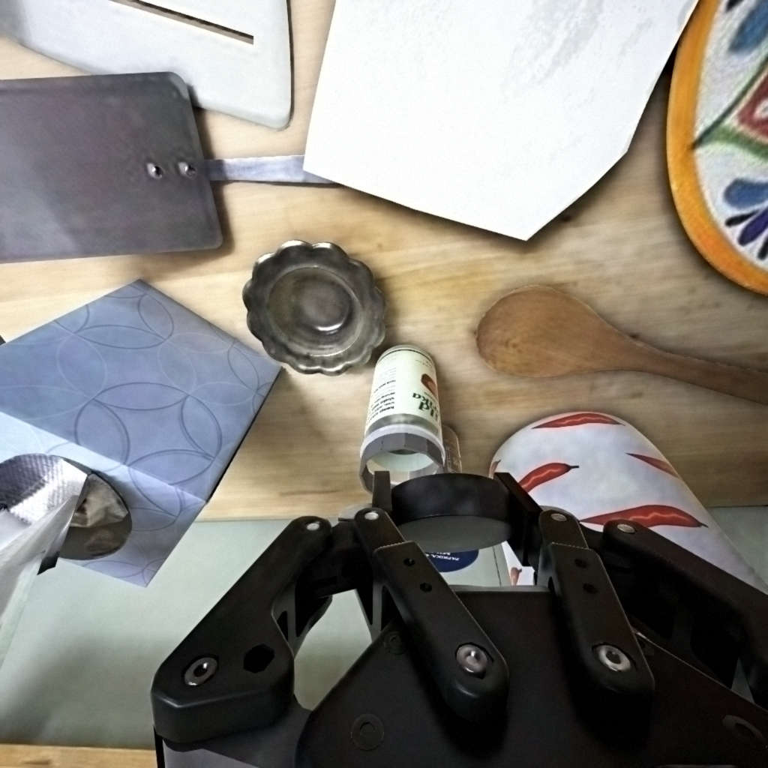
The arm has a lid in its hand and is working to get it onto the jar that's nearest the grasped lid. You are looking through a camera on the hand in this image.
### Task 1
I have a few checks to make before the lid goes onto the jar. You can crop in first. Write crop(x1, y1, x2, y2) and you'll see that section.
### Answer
crop(310, 310, 600, 600)
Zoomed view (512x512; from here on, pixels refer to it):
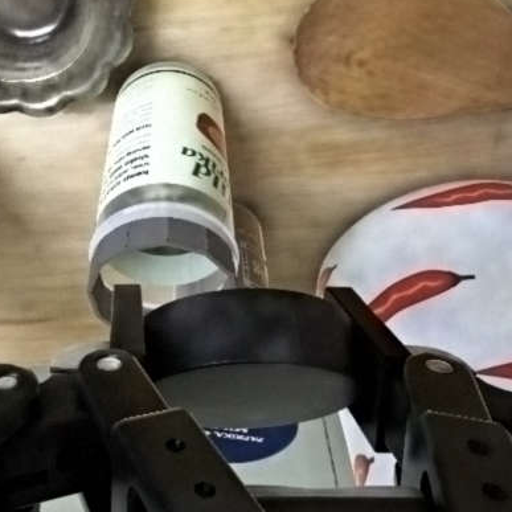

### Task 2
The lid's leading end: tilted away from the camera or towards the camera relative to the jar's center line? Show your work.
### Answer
Leading end at (239, 333)
10 mm back along its center line: (243, 376)
If it were straight, that would be at (242, 370)
The difference has a component of 7.6 px away from the camera
At about 2.65 px/mm, that's 7.6 / 2.65 = 2.9 mm
Its tail end leans asin(2.9 / 10) = 17° that way, so its leading end points towards the camera
Answer: towards

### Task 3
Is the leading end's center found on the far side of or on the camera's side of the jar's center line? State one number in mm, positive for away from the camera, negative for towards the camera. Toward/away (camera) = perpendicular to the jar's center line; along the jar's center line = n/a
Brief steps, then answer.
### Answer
Leading end at (239, 333), jar at (162, 296)
Gap along the axis ≈ 27.8 mm
Pushed straight on, it lands at (230, 249)
Its miss has a component of 46.3 px towards the camera
Scale that way ≈ 2.42 px/mm
Offset = 46.3 / 2.42 = 19.1 mm
Answer: -19.1

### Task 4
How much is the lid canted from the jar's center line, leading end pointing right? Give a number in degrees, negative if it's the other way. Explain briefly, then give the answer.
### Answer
Leading end at (239, 333)
10 mm back along its center line: (243, 376)
If it were straight, that would be at (242, 370)
The difference has a component of 1.5 px right
At about 4.42 px/mm, that's 1.5 / 4.42 = 0.3 mm
Its tail end leans asin(0.3 / 10) = 2° that way, so its leading end points left
Answer: -2

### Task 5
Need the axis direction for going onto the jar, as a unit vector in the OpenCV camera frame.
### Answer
[0.06, -0.56, 0.82]
